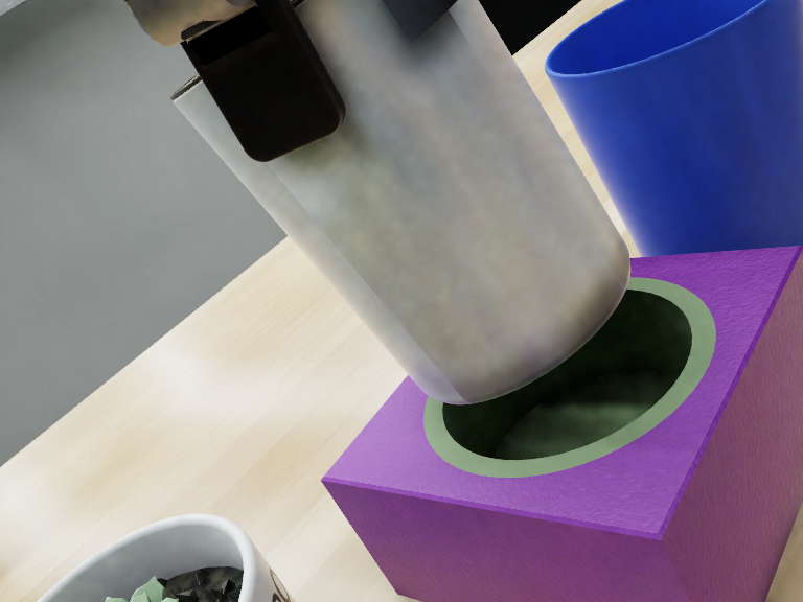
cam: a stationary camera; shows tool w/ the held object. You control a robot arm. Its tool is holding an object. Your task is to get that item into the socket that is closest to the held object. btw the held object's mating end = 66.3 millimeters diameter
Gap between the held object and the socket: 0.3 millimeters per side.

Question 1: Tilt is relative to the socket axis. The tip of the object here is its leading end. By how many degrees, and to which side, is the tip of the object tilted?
9.2° to the right
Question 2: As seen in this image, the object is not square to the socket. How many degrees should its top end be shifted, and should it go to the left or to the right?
9.2 degrees, to the right
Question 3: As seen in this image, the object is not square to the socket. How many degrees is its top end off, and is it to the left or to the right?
9.2 degrees, to the left
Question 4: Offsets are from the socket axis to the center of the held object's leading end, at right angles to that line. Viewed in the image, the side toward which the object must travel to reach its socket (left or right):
Right
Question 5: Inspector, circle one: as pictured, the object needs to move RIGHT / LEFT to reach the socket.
Right
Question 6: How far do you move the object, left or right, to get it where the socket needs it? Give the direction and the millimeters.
3 mm right
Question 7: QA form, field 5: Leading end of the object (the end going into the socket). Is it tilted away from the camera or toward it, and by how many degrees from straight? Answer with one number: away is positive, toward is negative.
-3.2°
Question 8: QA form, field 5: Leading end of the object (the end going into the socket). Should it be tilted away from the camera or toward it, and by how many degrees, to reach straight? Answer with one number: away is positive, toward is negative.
3.2°
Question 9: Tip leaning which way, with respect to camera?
Toward the camera.
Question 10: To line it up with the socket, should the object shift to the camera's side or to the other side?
the camera's side
